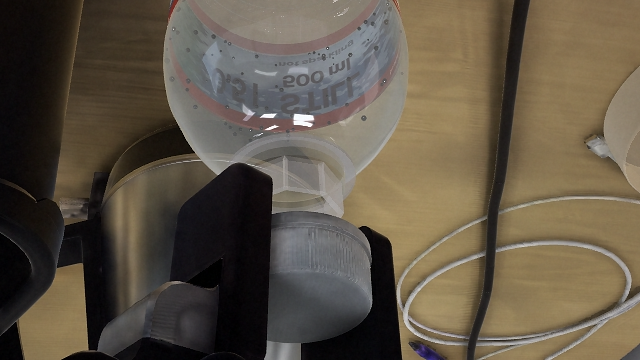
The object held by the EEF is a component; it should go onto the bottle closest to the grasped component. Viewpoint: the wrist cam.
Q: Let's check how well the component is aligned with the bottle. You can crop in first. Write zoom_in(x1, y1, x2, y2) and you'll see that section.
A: zoom_in(160, 20, 490, 350)
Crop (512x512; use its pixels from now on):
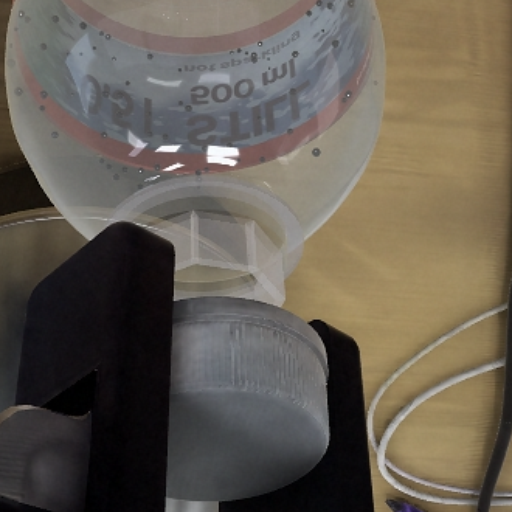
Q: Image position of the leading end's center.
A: (211, 364)
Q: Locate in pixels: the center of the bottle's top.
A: (204, 306)
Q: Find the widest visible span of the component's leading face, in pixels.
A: 231 px
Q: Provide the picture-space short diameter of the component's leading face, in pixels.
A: 128 px
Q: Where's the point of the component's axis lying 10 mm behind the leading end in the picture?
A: (213, 435)
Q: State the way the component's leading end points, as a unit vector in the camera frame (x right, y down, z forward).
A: [-0.05, -0.77, 0.63]
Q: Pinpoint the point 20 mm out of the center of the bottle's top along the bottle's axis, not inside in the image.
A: (209, 429)
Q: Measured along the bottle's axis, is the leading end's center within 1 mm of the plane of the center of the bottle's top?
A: no
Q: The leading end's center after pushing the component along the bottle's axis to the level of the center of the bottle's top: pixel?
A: (206, 246)
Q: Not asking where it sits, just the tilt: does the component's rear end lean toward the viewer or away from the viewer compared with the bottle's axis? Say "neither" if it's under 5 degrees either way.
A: neither
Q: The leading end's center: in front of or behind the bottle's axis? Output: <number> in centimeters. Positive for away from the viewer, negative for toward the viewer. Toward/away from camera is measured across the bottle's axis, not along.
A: -1.40
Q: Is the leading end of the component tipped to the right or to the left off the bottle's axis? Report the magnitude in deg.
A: 0 degrees
